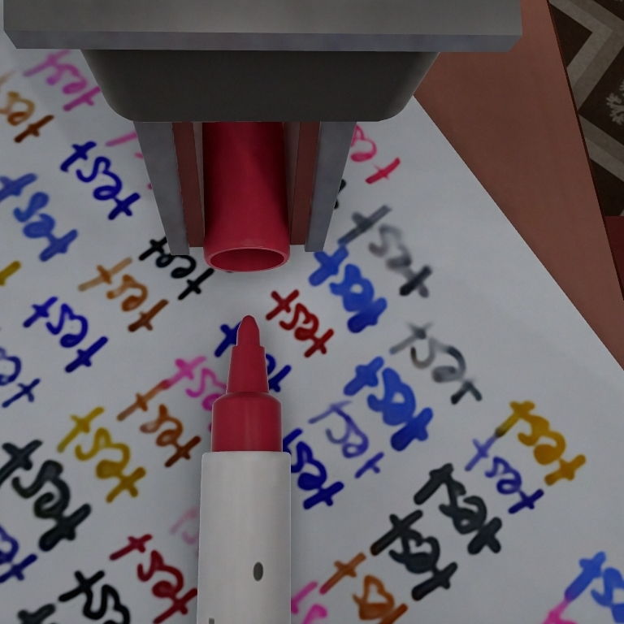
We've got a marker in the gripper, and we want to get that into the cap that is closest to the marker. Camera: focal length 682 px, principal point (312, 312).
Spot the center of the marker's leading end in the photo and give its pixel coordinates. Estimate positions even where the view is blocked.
(248, 314)
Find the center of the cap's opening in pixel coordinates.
(247, 260)
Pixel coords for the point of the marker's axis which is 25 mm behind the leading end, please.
(246, 443)
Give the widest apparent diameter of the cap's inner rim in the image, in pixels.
74
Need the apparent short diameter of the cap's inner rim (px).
22
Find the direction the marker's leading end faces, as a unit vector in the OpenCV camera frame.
[-0.01, -0.97, 0.24]
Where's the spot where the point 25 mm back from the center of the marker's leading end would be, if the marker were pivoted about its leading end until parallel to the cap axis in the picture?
(253, 443)
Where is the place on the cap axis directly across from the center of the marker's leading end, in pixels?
(249, 304)
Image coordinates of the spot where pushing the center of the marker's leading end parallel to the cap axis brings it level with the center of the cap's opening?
(247, 271)
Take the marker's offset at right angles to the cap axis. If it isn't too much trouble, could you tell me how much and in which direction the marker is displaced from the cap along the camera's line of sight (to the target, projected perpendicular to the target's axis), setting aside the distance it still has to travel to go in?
7.6 mm away from the camera
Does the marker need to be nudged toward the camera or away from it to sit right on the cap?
Toward it
